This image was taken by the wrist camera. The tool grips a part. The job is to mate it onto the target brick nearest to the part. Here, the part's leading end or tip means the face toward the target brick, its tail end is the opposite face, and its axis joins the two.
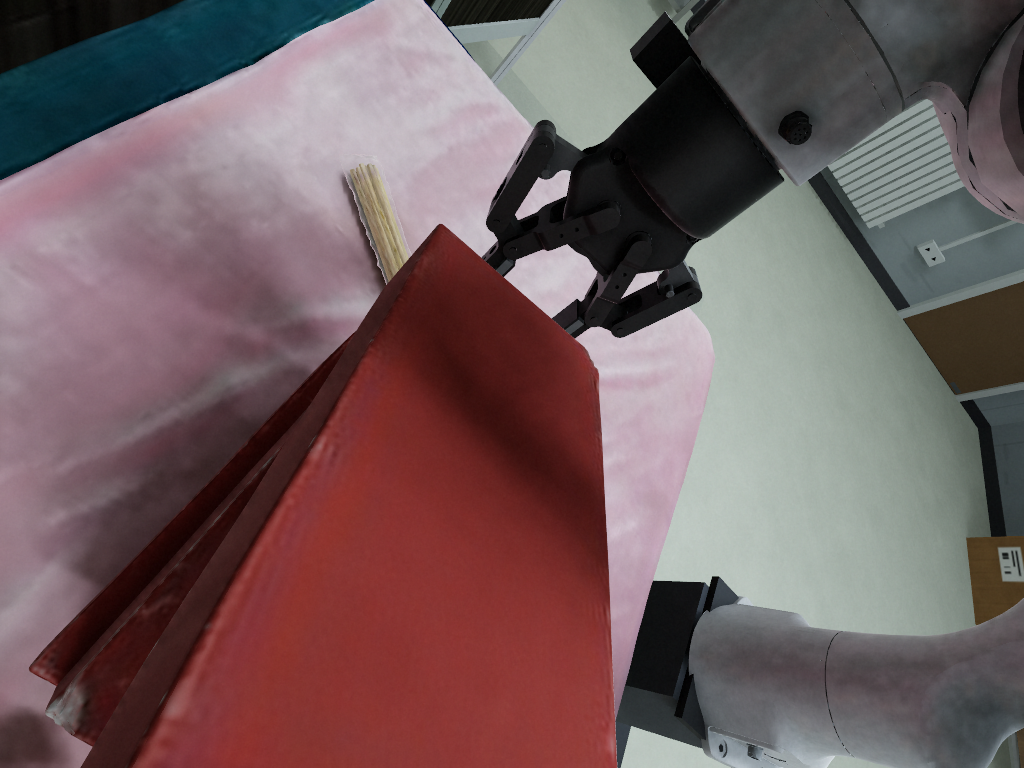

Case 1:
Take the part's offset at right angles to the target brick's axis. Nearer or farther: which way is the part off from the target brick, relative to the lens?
Nearer
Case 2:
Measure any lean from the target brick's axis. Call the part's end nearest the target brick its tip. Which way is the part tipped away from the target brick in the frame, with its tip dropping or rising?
dropping
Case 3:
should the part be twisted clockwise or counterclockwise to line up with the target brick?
clockwise
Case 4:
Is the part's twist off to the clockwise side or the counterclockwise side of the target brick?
counterclockwise
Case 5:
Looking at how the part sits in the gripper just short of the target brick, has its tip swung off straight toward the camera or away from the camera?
Its tip has swung 13° toward the camera.
